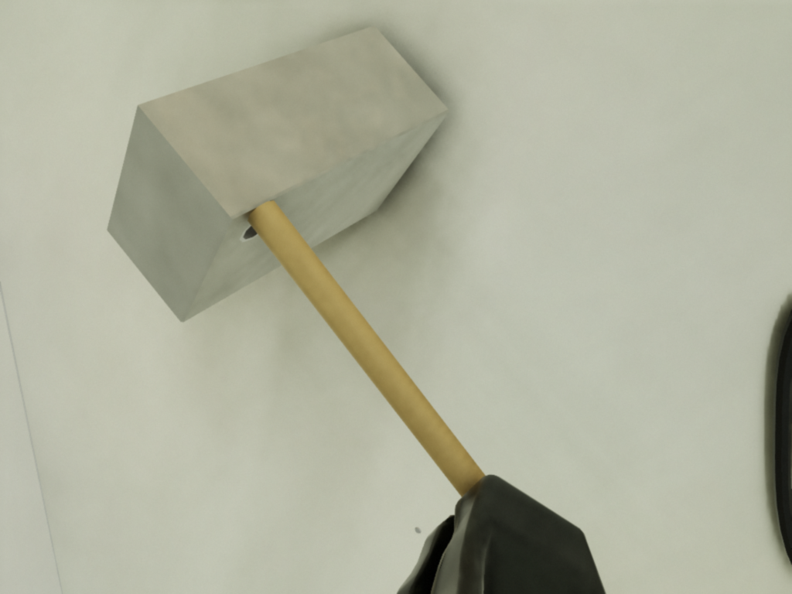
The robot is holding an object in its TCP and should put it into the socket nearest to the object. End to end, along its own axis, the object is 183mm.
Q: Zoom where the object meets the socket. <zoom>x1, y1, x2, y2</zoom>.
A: <zoom>210, 100, 420, 310</zoom>
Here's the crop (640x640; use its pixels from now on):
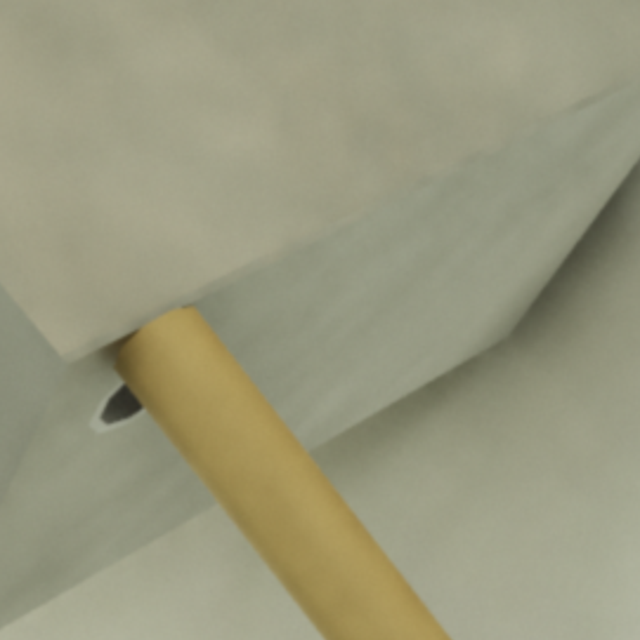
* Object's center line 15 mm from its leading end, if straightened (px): (305, 518)
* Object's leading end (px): (158, 342)
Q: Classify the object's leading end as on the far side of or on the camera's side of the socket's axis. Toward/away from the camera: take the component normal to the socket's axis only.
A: Camera's side
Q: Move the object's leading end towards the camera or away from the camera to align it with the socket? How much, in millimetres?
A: 7.8 mm away
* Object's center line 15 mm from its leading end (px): (295, 519)
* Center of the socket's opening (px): (146, 386)
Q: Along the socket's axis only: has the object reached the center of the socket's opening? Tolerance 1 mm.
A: Yes
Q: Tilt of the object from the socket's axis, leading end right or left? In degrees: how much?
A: 2° right
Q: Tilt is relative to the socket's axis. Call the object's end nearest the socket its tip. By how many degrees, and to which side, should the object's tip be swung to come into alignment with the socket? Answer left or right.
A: 2 degrees, left
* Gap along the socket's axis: 0.5 mm
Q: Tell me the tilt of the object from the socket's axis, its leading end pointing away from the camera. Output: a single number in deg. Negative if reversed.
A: 5
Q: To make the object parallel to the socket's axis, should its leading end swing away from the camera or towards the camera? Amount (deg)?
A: 5° towards
